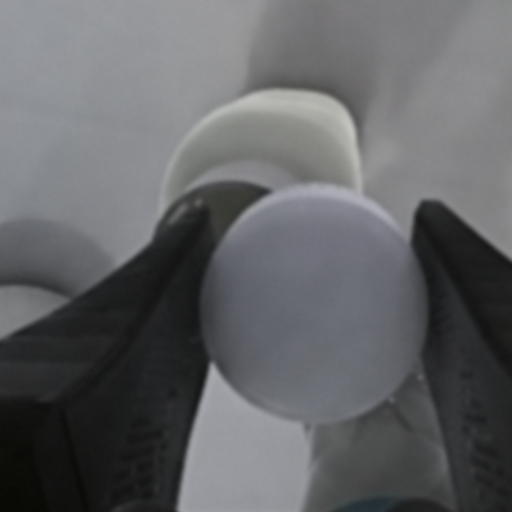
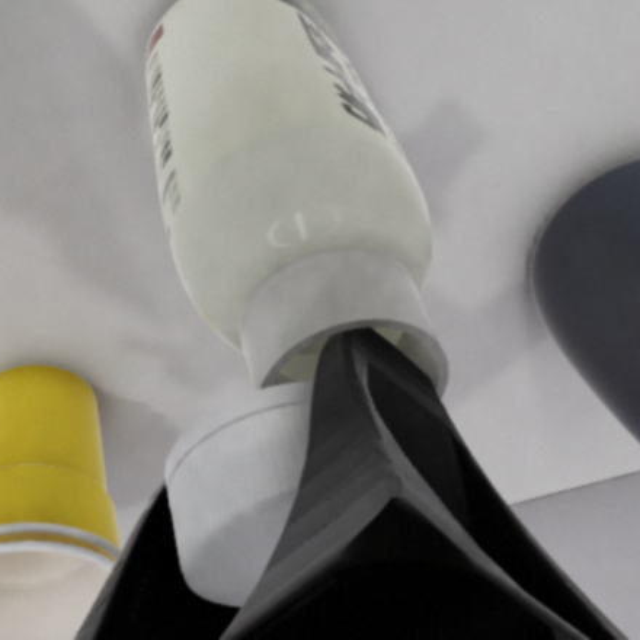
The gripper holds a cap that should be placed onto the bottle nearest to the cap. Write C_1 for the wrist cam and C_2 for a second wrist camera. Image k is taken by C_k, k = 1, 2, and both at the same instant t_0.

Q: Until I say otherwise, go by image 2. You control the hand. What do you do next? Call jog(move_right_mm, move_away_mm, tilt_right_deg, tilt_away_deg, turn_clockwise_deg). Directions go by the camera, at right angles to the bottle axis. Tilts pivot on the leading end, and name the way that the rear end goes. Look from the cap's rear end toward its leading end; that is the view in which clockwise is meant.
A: jog(15.2, -6.8, -2, -6, 0)
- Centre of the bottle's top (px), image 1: [232, 263]
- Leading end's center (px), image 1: [315, 284]
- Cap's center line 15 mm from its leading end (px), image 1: [314, 308]
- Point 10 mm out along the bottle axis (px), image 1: [223, 281]
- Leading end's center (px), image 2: [278, 455]
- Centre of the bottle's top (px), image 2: [354, 392]
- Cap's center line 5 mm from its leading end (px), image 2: [285, 480]
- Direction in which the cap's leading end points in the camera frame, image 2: [-0.23, -0.64, 0.73]
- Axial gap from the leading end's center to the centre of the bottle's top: 0.003 m
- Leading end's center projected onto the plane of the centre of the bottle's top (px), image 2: [275, 441]
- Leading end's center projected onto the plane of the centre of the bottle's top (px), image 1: [316, 278]
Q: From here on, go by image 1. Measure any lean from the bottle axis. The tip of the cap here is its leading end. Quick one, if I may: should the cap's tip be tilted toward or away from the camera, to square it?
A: Toward
